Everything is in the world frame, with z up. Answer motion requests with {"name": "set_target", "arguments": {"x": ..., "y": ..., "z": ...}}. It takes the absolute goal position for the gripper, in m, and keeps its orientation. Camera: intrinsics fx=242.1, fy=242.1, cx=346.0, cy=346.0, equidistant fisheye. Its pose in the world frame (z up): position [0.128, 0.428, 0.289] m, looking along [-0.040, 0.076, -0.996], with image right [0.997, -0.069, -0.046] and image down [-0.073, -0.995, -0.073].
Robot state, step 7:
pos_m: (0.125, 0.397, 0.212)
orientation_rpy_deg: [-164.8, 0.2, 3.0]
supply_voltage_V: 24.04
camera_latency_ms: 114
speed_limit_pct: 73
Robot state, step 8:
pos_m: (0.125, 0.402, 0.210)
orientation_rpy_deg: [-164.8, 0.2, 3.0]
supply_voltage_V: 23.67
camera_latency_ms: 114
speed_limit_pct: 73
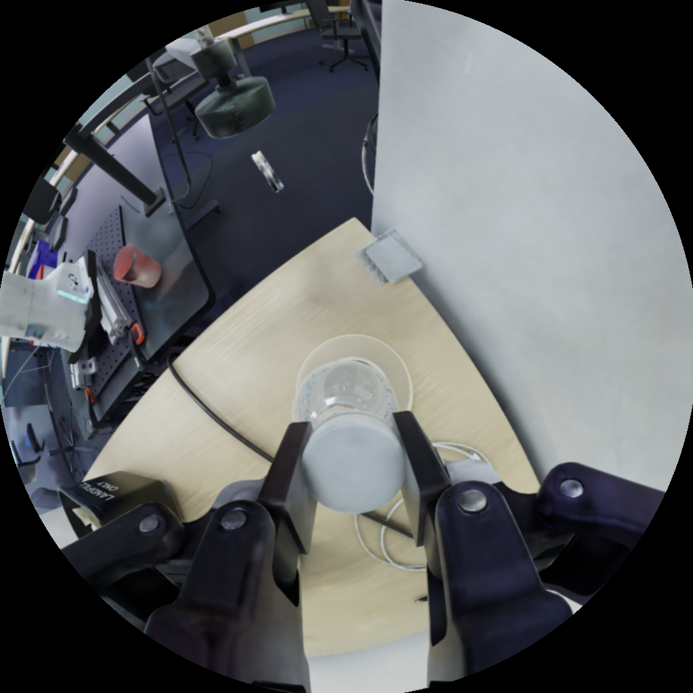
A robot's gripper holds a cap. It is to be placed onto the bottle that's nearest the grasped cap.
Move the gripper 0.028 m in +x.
{"name": "set_target", "arguments": {"x": 0.153, "y": 0.402, "z": 0.210}}

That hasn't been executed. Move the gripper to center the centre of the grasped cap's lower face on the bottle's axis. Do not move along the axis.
{"name": "set_target", "arguments": {"x": 0.119, "y": 0.400, "z": 0.210}}
